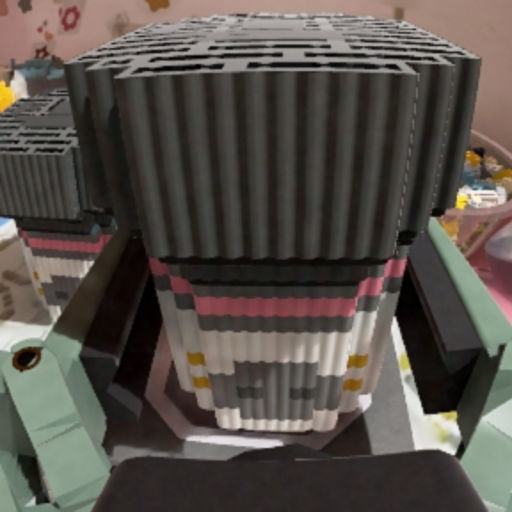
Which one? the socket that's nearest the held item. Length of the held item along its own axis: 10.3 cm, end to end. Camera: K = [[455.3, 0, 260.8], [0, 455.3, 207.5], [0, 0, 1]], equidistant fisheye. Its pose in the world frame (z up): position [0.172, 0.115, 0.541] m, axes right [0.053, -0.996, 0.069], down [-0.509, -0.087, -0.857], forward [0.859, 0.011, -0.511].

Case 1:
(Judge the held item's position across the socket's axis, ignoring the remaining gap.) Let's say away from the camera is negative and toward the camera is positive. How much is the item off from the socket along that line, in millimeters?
+6 mm

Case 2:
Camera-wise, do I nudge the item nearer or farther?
farther

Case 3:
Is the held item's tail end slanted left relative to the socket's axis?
Yes

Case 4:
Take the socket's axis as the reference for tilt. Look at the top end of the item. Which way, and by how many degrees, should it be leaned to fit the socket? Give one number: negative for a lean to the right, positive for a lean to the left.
-5.6°

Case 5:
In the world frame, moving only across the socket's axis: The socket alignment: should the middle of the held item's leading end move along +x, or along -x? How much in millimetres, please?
6 mm +x

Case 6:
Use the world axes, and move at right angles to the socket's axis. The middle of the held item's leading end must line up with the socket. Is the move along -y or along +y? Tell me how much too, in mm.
7 mm +y

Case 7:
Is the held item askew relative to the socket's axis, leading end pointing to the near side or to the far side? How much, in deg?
0.9° to the near side

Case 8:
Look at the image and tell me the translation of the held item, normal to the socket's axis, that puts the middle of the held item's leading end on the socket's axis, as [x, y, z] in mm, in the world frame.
[6.3, 7.4, 0.0]

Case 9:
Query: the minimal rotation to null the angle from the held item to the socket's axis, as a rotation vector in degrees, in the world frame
[6, -1, 0]
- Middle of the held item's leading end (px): (278, 366)
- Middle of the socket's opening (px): (256, 359)
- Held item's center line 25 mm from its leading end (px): (278, 309)
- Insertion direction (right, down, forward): [-0.07, 0.86, 0.51]
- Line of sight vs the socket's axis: 40.2°
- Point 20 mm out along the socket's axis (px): (260, 318)
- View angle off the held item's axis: 40.8°
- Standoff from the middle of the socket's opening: 5 mm
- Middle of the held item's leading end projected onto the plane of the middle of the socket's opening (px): (277, 375)
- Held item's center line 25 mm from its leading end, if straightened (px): (287, 311)
